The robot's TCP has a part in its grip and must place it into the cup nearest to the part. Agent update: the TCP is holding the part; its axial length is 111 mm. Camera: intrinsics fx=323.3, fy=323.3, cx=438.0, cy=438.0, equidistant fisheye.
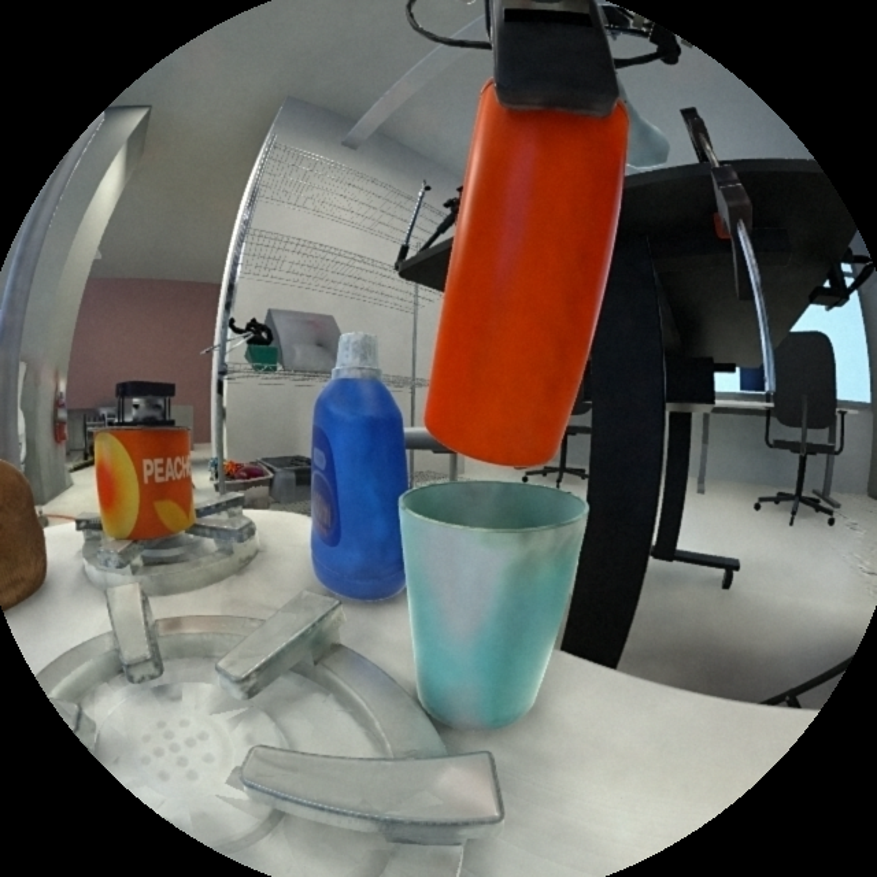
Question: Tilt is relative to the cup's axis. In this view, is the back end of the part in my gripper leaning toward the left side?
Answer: No
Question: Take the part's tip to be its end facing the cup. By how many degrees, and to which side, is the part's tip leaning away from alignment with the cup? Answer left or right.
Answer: 12.2 degrees, left
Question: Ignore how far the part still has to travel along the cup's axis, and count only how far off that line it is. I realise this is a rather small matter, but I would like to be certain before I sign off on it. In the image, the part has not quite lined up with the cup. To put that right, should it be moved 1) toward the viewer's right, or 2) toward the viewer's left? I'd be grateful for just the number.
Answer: 1
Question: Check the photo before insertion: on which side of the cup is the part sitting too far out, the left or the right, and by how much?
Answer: The left, 1.4 mm
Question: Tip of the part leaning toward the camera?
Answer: No
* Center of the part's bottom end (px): [491, 432]
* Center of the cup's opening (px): [494, 498]
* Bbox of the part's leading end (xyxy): [423, 406, 556, 469]
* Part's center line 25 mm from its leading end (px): [515, 333]
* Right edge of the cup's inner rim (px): [581, 500]
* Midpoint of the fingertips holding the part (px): [557, 149]
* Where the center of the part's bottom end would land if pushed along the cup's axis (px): [488, 496]
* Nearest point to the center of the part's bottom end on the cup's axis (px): [496, 433]
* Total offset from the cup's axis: 0.23 cm
